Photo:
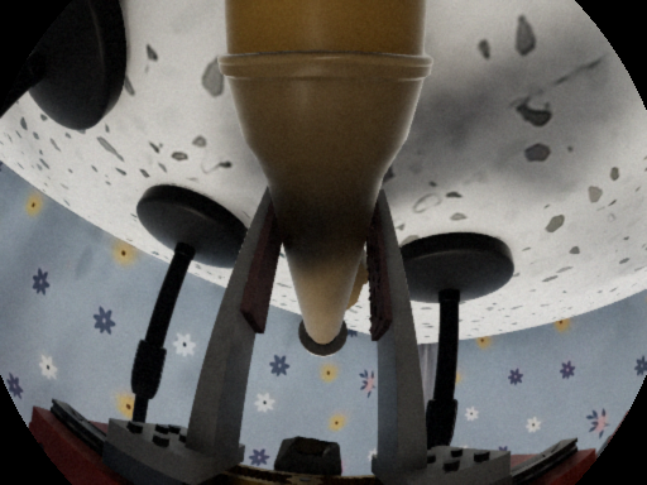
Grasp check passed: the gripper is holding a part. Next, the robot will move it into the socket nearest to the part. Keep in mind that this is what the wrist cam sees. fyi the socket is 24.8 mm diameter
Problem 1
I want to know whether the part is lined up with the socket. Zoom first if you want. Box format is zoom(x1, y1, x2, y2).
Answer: zoom(240, 280, 370, 410)
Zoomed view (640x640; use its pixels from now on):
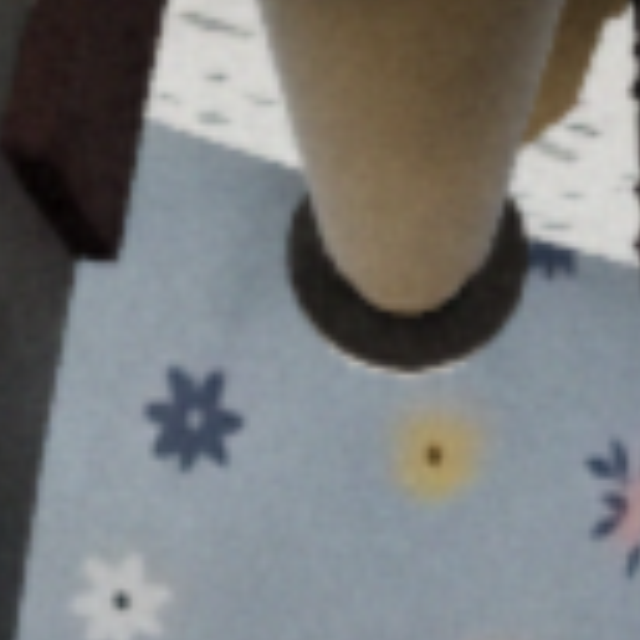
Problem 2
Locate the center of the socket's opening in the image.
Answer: [408, 253]
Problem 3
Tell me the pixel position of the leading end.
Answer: [407, 255]
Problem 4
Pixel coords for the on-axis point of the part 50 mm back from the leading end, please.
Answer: [409, 152]
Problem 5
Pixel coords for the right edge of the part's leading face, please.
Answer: [470, 255]
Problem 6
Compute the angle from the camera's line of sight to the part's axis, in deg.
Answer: 17°
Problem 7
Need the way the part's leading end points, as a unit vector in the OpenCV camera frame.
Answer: [-0.01, 0.63, 0.78]
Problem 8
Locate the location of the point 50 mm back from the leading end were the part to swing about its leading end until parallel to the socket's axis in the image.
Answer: [409, 204]
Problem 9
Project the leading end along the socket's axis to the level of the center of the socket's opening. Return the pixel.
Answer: [407, 257]
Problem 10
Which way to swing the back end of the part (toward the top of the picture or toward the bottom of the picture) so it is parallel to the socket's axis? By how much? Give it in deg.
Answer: Down, 9°
